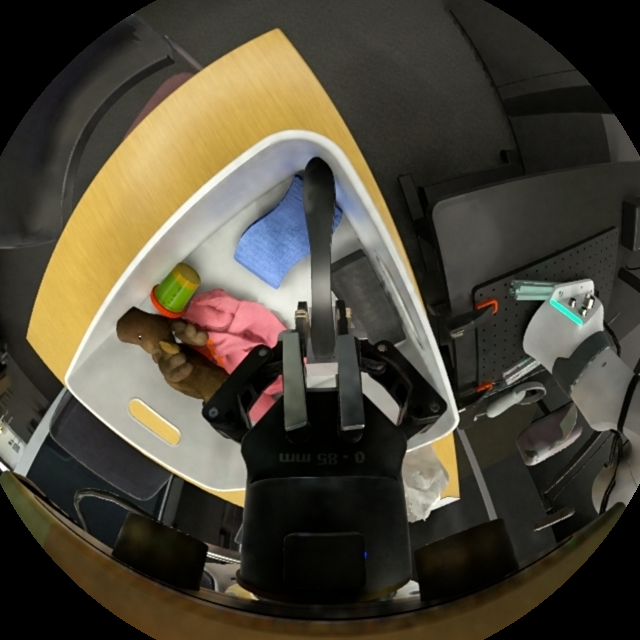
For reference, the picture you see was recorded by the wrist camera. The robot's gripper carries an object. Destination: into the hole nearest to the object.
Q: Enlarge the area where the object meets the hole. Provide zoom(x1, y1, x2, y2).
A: zoom(270, 280, 380, 390)
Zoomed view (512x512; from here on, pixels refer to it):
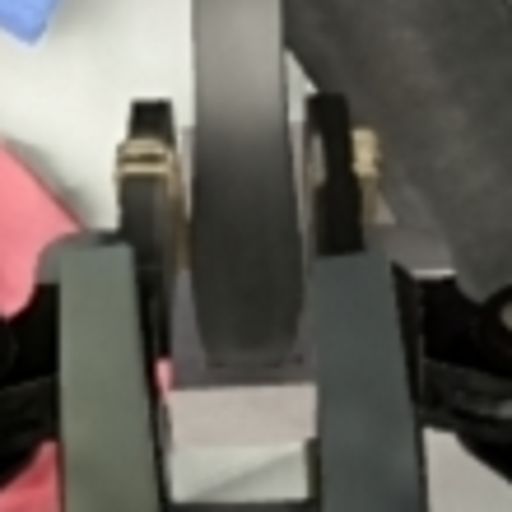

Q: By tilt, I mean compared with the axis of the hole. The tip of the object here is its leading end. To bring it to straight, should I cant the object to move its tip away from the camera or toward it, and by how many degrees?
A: Tip toward the camera, 6°

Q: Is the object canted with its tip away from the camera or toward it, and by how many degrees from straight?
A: Tip away from the camera, 6°

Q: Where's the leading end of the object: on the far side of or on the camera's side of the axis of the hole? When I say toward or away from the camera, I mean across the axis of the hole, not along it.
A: Camera's side

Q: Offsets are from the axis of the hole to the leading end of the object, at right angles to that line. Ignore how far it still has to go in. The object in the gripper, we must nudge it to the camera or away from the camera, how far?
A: Away from the camera, 3.3 mm.

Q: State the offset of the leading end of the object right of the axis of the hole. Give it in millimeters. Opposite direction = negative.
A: -0.5

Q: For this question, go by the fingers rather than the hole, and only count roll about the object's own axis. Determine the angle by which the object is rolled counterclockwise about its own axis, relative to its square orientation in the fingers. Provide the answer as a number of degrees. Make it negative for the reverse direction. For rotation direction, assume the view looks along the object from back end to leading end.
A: 0
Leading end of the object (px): [249, 364]
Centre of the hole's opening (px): [251, 361]
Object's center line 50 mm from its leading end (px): [244, 164]
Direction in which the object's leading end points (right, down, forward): [0.03, 0.78, 0.63]
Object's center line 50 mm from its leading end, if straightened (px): [237, 146]
